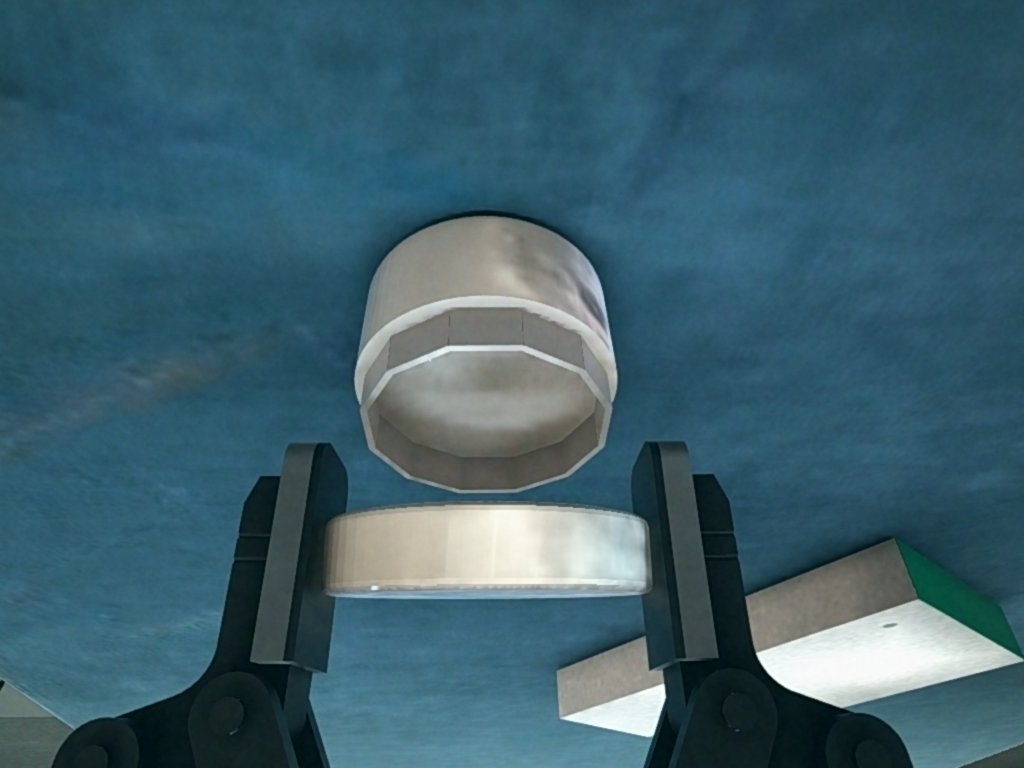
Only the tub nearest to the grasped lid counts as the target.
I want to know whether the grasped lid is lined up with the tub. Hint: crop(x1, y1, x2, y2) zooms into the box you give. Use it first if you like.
crop(280, 210, 790, 720)
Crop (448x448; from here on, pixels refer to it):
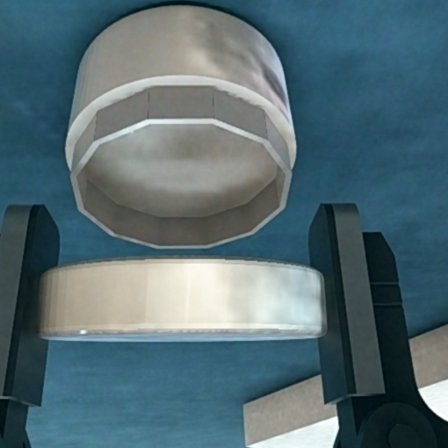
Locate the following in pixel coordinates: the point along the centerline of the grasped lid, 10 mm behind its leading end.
(182, 325)
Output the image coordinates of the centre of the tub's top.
(181, 192)
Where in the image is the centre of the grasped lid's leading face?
(183, 276)
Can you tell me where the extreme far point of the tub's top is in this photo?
(182, 250)
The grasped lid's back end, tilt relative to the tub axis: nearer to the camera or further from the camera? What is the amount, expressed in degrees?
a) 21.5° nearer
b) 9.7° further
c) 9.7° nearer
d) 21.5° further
d
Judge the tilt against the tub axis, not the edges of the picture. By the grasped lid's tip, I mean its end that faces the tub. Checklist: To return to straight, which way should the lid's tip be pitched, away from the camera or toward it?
The tip should be pitched 21.5° away from the camera.
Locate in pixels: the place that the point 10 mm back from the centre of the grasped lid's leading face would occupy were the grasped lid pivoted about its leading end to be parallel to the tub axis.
(183, 320)
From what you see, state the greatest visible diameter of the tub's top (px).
221 px
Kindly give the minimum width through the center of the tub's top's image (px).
131 px
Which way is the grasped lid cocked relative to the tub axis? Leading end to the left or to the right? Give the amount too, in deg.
right, 0.5°
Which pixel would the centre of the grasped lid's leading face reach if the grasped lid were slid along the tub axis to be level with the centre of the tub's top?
(182, 190)
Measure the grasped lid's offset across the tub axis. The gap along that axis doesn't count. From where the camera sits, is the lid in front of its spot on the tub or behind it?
in front
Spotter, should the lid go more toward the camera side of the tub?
No
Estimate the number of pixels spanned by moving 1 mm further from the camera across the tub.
2.5
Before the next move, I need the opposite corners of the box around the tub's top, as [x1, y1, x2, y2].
[69, 118, 290, 249]
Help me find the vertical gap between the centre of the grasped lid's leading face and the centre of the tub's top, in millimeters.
22 mm
